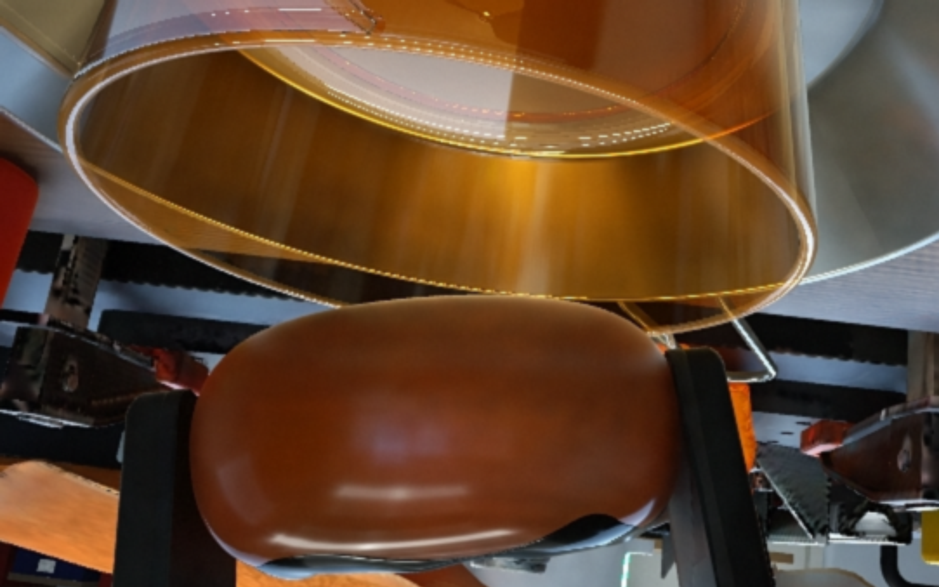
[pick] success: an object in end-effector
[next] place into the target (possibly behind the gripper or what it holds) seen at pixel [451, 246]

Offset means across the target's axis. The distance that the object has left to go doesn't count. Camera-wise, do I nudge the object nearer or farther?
nearer
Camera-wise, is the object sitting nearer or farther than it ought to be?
farther
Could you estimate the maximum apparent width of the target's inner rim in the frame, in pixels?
736 px
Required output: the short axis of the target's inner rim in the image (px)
261 px
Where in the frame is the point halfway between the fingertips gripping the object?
[440, 364]
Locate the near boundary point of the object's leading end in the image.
[458, 281]
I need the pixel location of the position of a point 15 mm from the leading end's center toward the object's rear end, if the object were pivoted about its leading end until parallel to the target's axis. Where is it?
[432, 448]
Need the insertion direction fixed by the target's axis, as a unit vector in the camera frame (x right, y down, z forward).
[0.11, -0.97, 0.24]
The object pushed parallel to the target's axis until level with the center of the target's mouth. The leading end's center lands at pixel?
[458, 270]
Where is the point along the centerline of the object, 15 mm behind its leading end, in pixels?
[453, 449]
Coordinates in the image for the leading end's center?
[448, 334]
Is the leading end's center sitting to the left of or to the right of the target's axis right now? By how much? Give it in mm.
right, 1.3 mm
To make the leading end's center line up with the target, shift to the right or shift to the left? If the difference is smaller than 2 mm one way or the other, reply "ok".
ok
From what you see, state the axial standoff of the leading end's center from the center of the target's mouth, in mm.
8.8 mm
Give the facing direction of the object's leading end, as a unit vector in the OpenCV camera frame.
[-0.06, -0.98, 0.21]
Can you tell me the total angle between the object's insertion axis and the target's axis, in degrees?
10°
